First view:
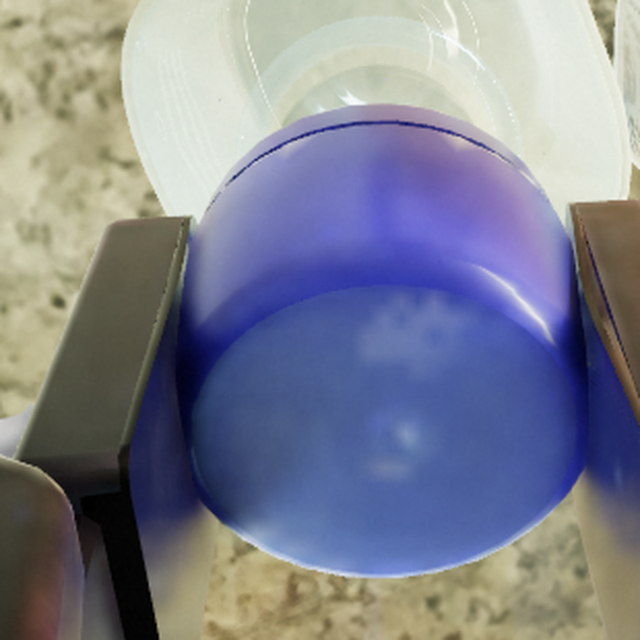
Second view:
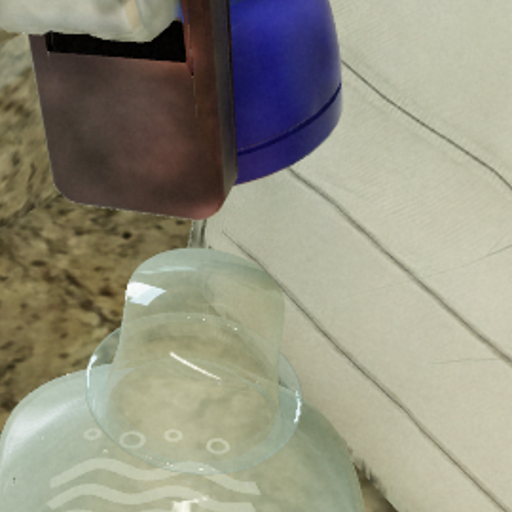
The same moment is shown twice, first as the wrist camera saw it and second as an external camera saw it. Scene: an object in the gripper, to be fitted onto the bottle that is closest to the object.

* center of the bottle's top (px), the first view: (378, 195)
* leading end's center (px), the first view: (380, 259)
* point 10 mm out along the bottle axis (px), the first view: (377, 215)
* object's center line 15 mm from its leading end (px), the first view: (384, 378)
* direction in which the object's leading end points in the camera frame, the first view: [-0.05, -0.60, 0.80]
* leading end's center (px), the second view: (231, 132)
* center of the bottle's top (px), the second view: (204, 299)
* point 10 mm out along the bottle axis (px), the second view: (212, 246)
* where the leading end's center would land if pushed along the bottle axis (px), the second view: (207, 301)
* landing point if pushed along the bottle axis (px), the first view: (381, 190)
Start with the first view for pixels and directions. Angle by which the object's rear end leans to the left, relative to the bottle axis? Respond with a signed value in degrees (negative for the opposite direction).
-1
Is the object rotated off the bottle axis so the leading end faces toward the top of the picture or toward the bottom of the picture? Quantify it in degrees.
20° up
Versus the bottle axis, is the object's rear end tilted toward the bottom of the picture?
yes
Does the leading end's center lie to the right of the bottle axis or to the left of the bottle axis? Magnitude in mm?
0 mm
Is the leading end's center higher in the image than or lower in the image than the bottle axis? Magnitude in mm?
0 mm
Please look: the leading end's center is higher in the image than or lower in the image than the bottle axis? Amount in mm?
0 mm
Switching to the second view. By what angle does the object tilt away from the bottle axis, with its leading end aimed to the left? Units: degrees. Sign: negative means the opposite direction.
-20
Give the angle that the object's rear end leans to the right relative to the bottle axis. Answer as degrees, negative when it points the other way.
-20
